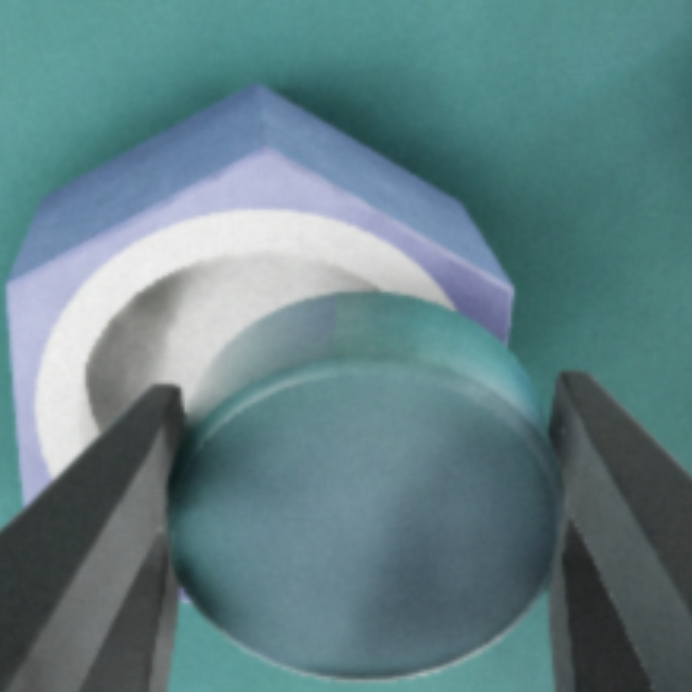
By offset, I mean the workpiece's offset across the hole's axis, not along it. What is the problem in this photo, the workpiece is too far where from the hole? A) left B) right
B

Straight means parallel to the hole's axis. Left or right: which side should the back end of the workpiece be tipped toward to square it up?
Right

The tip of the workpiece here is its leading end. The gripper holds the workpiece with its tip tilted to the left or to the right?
The tip is tilted to the right.

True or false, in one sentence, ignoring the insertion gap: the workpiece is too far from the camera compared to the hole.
True, it is too far from the camera.
